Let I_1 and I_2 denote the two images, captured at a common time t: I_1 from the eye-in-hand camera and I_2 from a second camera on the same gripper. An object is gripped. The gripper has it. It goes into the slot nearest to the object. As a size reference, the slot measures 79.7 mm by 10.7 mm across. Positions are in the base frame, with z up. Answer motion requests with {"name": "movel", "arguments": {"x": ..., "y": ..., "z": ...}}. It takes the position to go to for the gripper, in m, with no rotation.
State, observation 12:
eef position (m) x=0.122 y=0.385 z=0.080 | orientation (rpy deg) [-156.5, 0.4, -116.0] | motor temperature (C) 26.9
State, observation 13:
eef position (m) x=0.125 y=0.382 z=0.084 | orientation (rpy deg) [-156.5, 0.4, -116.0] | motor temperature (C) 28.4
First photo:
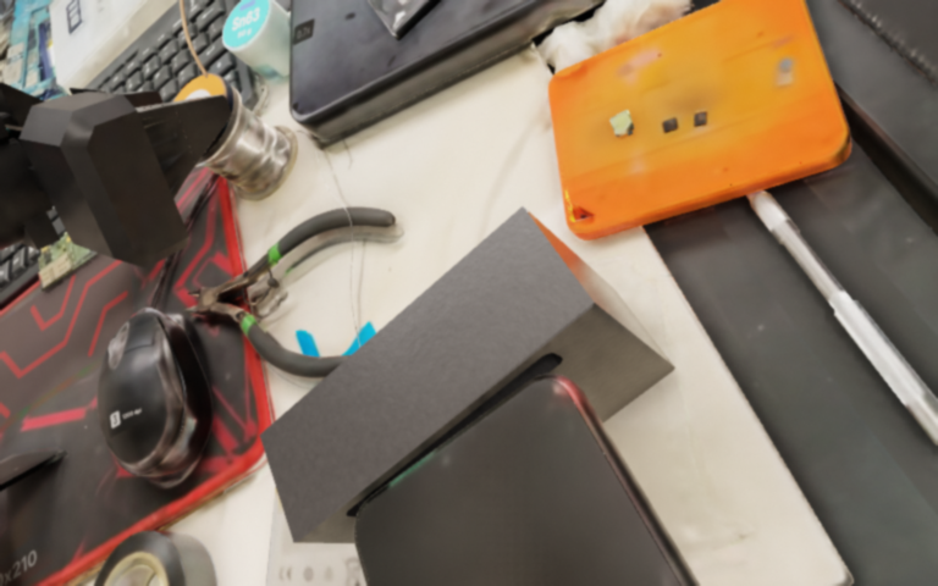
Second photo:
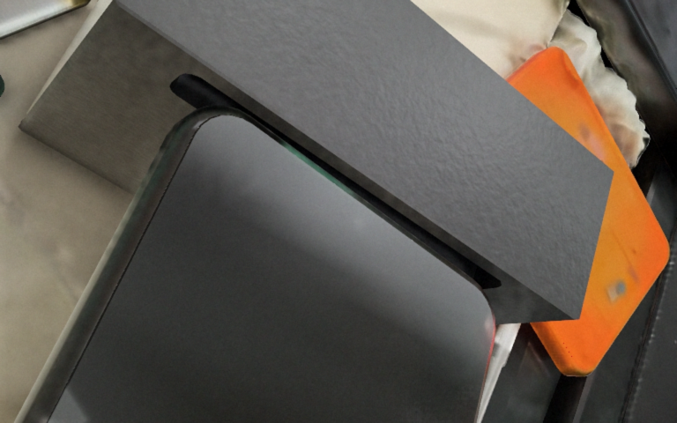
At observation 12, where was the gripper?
x=0.122 y=0.385 z=0.080
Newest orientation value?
[-156.5, 0.4, -116.0]
